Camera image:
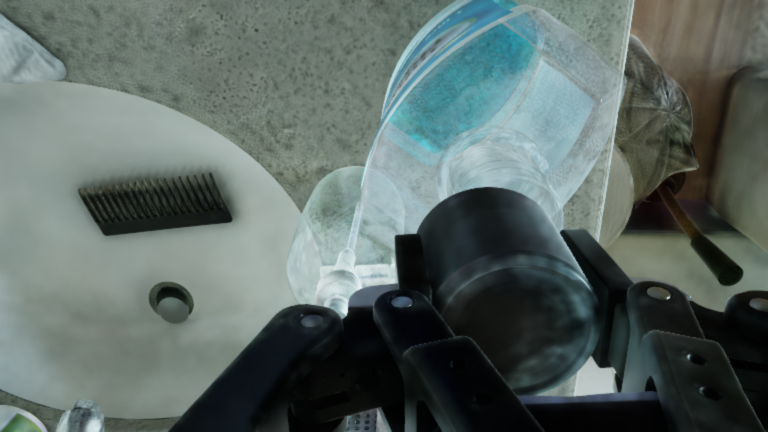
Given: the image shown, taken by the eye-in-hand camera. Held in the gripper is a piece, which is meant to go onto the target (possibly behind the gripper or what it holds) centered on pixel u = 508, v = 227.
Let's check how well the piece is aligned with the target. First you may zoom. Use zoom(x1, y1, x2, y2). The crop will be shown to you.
zoom(330, 100, 590, 360)
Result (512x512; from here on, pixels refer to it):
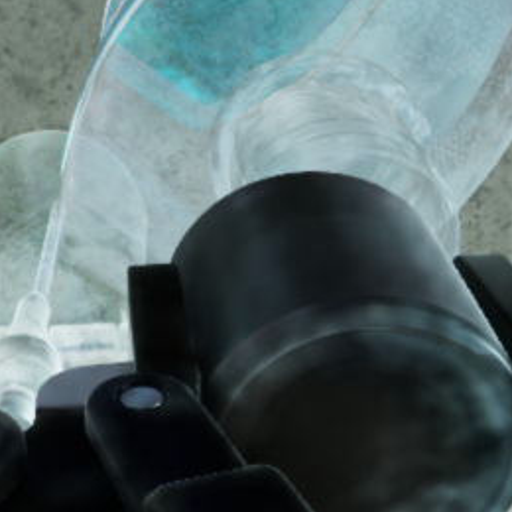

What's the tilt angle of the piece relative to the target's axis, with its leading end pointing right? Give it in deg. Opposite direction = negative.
-4

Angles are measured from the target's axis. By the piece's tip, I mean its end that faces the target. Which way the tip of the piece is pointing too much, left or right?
It points too much to the left.

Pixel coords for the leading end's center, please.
[304, 299]

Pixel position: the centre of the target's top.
[350, 251]

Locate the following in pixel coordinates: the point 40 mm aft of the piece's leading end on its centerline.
[362, 448]

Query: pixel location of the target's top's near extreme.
[324, 154]

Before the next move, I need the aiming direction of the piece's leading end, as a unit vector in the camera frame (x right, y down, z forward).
[-0.01, -0.38, 0.92]

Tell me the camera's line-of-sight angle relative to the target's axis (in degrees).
27 degrees

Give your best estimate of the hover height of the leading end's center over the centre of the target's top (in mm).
14.1 mm

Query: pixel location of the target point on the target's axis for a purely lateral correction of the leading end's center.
[364, 292]

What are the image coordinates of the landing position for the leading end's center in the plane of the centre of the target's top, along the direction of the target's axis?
[295, 258]

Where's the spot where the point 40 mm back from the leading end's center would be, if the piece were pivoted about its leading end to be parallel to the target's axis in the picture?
[340, 456]
